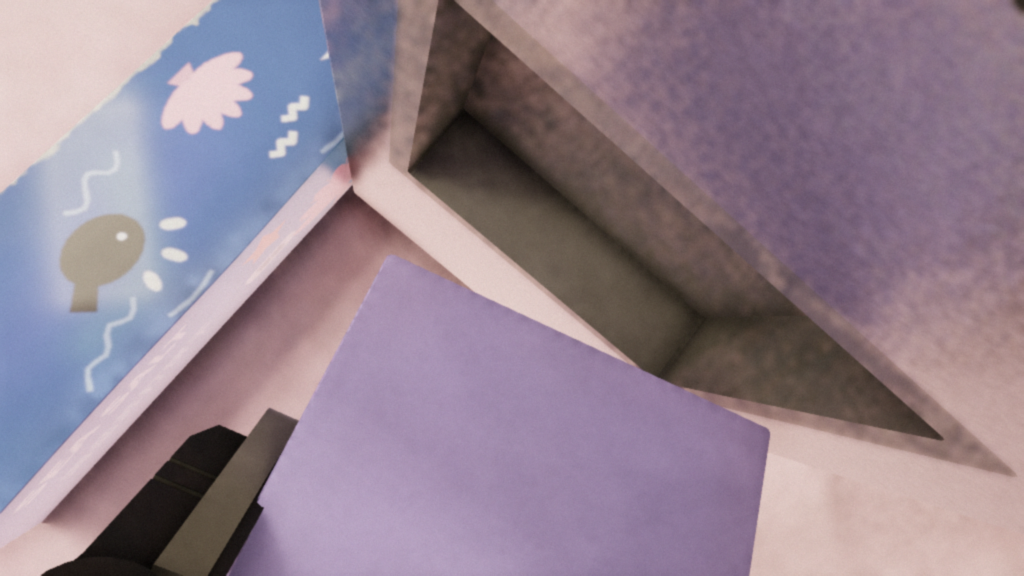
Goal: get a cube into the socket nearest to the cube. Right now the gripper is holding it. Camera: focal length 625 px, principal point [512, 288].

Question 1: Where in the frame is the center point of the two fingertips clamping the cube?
[474, 552]
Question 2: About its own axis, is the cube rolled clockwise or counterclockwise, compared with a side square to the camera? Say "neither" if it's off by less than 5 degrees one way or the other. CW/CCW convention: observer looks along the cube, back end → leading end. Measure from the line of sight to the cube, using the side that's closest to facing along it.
clockwise
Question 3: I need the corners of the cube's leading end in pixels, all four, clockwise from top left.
[390, 247], [773, 428], [587, 465], [343, 360]
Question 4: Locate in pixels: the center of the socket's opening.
[593, 265]
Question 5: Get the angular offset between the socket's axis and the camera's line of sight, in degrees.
73 degrees
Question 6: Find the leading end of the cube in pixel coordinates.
[517, 387]
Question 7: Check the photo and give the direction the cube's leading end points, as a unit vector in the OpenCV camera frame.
[0.31, -0.84, 0.44]
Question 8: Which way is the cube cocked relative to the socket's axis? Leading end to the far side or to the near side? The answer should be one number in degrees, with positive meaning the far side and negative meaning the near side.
+15
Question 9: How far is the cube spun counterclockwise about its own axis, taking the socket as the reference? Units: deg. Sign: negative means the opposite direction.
+1
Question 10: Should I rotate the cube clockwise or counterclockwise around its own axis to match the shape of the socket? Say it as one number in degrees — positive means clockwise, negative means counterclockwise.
+1
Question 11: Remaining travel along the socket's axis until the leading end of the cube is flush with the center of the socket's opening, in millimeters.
21.4 mm
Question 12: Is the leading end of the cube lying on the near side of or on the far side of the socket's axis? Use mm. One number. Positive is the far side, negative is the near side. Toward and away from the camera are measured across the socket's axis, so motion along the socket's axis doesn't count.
+30.9
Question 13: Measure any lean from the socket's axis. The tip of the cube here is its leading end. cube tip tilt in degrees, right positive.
-18
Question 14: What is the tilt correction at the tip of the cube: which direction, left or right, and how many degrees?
Right, 18°
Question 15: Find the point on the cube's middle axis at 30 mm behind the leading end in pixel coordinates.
[466, 536]
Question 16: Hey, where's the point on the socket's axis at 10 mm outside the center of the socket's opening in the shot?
[556, 312]
